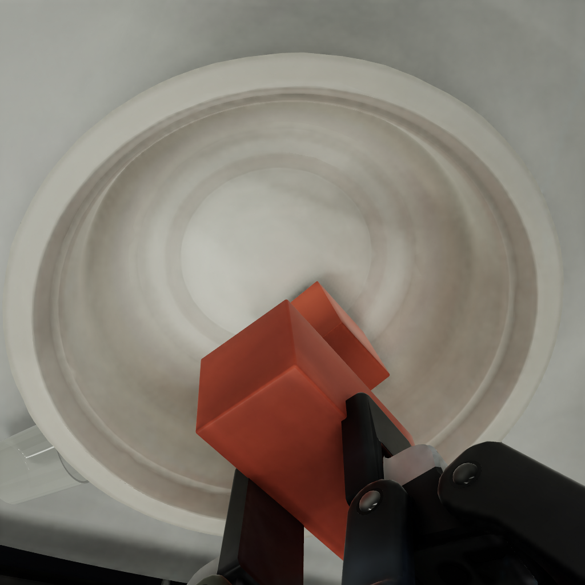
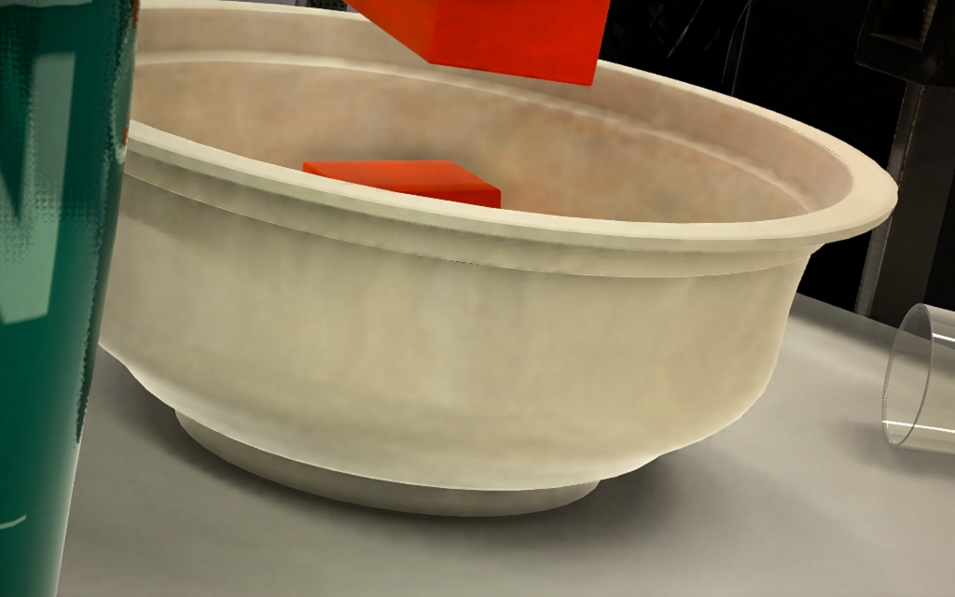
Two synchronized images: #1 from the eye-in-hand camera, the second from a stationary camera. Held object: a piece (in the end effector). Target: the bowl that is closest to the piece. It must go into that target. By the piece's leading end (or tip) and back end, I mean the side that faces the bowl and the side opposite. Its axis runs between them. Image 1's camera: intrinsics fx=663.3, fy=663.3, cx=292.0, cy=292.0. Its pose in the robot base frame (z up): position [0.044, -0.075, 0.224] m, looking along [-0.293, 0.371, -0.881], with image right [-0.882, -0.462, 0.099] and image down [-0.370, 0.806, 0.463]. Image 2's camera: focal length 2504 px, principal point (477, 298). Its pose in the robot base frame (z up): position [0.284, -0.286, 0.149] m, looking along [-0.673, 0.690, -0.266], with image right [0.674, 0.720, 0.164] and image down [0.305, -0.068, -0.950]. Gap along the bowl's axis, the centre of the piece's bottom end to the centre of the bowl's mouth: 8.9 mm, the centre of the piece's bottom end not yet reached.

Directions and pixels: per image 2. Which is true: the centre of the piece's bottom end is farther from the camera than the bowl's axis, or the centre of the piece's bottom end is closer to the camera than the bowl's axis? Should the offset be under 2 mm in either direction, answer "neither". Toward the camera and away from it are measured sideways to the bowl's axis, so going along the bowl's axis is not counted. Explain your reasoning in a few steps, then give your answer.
Image 2: leading end at (455, 39), bowl at (444, 103)
Image 1: leading end at (310, 398), bowl at (293, 343)
Let g be the gap along the axis, d the offset away from image 2's camera, and s the offset to the right in image 2
s ≈ 0.1 mm
In image 2 it looks 11.3 mm out along the axis: 0.98 g + 0.19 d = 11.3
In image 1 it looks 16.0 mm out along the axis: 0.54 g + 0.83 d + 0.13 s = 16.0
Solving: g = 8.9 mm, d = 13.5 mm
Answer: Farther
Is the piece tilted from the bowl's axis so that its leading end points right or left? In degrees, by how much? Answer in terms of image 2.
Left, 2°
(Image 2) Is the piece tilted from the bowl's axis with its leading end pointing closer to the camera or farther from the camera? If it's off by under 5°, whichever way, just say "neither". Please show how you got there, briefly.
If it were straight, the piece would be seen about 80° from end-on
It's seen about 82° from end-on
Its back end leans 82 - 80 = 2° farther from the camera, so its leading end points closer to the camera
Answer: neither
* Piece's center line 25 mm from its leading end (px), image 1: (320, 462)
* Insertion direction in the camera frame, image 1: [-0.10, -0.46, 0.88]
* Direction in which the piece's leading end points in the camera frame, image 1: [-0.07, -0.49, 0.87]
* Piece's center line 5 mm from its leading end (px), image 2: (461, 11)
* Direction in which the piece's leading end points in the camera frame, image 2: [-0.20, 0.95, 0.24]
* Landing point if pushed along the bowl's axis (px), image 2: (447, 89)
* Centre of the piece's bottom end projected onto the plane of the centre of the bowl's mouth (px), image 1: (307, 380)
